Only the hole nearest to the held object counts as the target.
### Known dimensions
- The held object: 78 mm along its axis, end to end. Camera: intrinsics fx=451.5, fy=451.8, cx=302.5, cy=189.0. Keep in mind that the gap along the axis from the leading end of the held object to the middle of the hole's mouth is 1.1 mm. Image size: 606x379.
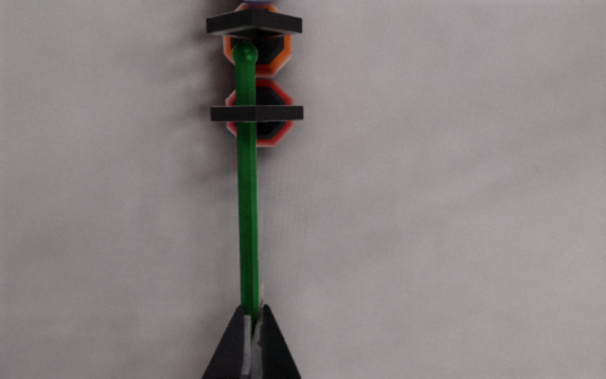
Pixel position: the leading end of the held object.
(244, 41)

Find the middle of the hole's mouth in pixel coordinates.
(254, 33)

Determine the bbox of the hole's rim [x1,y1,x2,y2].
[224, 27, 284, 38]

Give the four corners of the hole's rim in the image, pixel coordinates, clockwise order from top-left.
(224, 33), (253, 27), (284, 33), (256, 38)

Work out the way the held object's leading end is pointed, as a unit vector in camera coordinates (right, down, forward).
[0.00, -0.99, -0.17]

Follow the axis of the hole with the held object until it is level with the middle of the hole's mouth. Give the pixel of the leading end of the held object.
(244, 35)

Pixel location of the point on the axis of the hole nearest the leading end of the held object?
(255, 38)

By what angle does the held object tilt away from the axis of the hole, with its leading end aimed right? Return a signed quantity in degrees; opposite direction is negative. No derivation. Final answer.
1

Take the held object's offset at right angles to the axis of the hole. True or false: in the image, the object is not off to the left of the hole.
False

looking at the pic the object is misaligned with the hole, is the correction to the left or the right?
to the right

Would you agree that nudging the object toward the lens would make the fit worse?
No

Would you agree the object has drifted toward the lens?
No

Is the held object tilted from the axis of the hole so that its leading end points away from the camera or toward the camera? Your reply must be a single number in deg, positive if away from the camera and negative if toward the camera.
0
